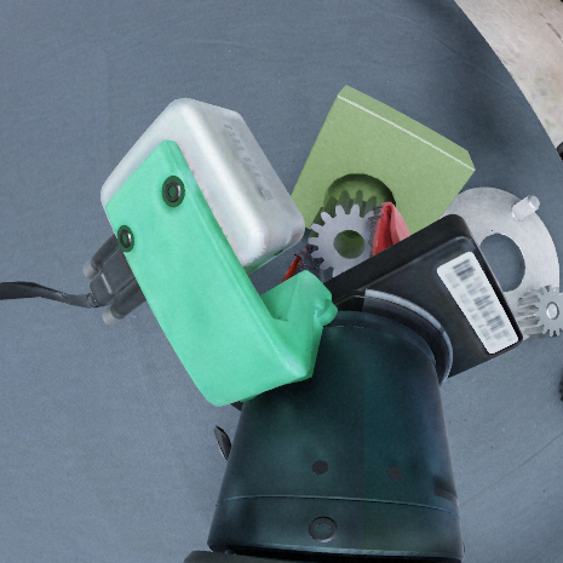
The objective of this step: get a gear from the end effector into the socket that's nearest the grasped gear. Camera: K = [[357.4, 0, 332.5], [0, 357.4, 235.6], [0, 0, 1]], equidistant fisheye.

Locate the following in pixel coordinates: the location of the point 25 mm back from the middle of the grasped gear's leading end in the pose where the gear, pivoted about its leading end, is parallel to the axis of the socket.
(347, 252)
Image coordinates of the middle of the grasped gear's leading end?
(353, 225)
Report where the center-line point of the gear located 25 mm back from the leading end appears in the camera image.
(349, 244)
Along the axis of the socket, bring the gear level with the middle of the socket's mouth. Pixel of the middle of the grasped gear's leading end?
(357, 210)
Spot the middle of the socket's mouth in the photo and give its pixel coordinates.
(359, 206)
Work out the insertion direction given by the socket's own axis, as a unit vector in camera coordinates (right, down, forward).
[0.19, -0.57, 0.80]
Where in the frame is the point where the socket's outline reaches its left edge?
(323, 197)
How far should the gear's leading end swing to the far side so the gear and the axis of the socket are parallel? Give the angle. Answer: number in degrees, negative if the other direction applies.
-12
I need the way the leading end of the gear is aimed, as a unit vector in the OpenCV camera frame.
[0.15, -0.39, 0.91]
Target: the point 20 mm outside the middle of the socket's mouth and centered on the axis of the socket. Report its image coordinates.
(354, 224)
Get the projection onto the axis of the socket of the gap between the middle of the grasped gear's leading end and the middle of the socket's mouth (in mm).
17 mm
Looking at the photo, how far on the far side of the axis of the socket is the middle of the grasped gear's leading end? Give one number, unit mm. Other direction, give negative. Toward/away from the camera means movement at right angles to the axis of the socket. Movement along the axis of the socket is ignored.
+3
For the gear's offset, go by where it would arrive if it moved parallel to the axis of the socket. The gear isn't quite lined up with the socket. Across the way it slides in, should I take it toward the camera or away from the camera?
toward
